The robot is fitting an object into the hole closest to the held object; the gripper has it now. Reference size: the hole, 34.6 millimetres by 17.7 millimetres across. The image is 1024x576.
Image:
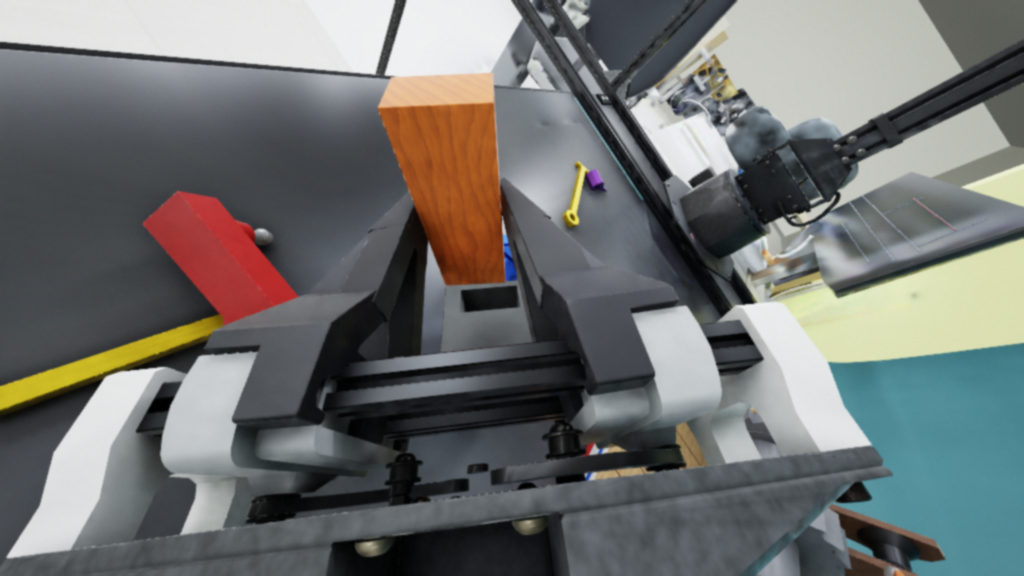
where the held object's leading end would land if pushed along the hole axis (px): [481, 309]

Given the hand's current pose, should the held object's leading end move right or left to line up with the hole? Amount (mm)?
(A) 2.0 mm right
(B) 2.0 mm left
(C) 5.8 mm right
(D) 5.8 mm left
C

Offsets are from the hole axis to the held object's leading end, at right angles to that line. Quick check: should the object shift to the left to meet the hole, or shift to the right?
It should shift to the right.

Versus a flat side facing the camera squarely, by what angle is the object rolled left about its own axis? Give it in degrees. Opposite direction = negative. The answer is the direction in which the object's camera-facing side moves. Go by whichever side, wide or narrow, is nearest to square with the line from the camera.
10
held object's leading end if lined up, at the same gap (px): [485, 265]
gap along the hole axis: 26.1 mm
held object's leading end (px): [476, 277]
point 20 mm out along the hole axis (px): [486, 274]
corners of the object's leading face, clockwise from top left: [447, 270], [504, 268], [505, 283], [445, 286]
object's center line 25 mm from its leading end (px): [469, 243]

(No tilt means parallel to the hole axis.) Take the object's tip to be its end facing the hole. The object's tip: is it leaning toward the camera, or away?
away

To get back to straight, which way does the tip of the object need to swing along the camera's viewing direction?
Toward the camera

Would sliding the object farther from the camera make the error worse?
No

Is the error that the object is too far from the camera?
No
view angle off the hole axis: 42 degrees
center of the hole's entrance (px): [489, 298]
